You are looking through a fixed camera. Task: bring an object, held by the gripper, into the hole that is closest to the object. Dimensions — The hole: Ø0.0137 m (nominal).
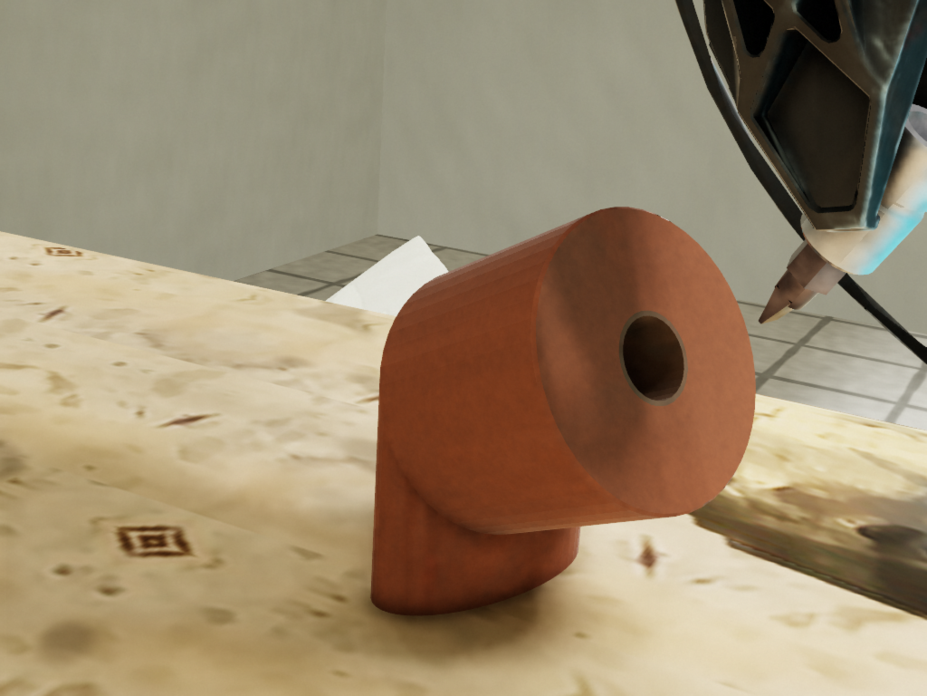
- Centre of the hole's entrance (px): (654, 358)
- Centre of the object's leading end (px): (767, 320)
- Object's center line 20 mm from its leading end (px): (857, 220)
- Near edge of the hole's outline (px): (624, 365)
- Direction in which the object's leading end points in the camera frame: [-0.41, 0.63, 0.66]
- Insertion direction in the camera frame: [-0.60, 0.19, 0.78]
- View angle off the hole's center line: 47.7 degrees
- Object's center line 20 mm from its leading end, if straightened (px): (893, 287)
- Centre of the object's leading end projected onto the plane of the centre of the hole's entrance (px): (647, 351)

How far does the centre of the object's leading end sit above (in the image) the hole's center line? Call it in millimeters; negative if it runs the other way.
1.2

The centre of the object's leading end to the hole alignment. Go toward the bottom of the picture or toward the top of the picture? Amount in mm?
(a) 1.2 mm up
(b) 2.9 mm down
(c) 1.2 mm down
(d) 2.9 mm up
c

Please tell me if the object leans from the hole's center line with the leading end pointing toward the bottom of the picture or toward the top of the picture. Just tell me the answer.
Down

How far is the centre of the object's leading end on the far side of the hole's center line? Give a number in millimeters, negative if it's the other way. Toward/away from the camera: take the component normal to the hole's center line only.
-1.1

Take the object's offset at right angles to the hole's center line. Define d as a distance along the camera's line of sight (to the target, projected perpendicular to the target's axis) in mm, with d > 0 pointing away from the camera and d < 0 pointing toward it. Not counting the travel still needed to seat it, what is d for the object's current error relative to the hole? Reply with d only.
-1.1
